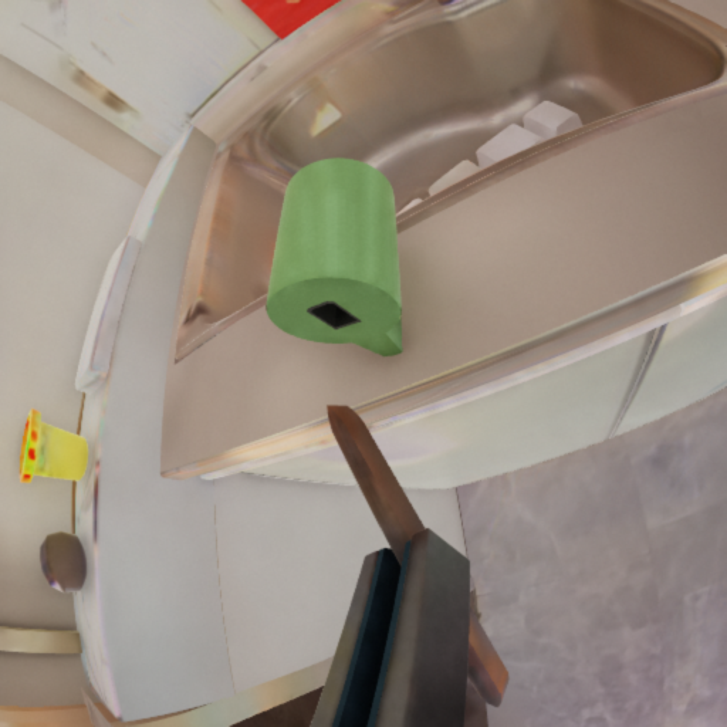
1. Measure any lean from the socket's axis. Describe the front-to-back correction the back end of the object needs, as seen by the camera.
Leaning away from the camera
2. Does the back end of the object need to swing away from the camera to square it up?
Yes
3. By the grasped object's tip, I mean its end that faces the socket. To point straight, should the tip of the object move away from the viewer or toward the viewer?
toward
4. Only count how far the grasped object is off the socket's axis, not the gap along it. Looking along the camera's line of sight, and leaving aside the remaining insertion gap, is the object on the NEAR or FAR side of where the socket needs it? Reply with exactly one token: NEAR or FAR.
NEAR
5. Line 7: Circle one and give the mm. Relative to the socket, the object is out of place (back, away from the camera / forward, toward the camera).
Forward, toward the camera, 11.0 mm
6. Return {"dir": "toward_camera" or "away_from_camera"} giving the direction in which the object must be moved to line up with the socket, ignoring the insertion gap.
{"dir": "away_from_camera"}
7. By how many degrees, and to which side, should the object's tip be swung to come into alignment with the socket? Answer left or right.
27 degrees, right
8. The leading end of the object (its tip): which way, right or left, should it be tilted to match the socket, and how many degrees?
Right, 27°
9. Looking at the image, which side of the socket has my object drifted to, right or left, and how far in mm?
Right, 2.0 mm
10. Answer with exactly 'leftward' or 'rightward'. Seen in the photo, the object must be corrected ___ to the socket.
leftward
